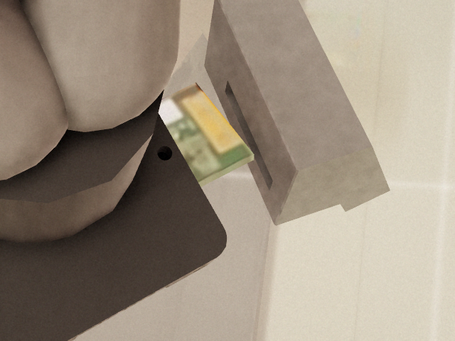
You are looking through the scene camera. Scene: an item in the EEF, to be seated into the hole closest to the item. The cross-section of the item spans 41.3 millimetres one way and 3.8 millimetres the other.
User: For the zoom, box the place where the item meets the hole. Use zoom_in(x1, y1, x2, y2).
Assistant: zoom_in(120, 0, 380, 260)
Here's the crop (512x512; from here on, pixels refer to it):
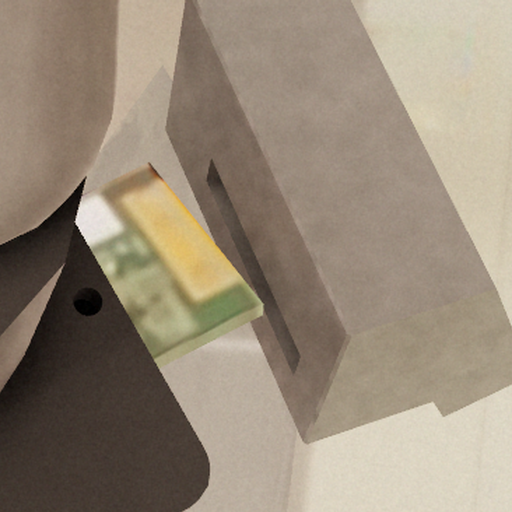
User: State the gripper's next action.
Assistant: Tilt the item's rear end 10° toward the top of the picture and 3° further from the camera, pivoting on its leading end. Turn it 8° clockwise, as seen from its rear end. Move the item 8.2 mm toward the bottom of the picture and 4.1 mm nearer to the camera. Then push it straight in.
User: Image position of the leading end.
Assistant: (206, 235)
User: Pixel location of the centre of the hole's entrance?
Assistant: (251, 265)
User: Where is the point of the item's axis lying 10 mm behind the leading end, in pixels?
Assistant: (163, 257)
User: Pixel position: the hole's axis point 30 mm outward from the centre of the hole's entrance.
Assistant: (110, 308)
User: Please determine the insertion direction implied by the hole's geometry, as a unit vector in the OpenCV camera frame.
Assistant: [0.92, -0.29, 0.25]
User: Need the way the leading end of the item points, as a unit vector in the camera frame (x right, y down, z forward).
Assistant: [0.85, -0.45, 0.29]
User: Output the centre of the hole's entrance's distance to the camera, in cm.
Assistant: 34.6 cm
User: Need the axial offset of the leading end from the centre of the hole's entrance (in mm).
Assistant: 6.0
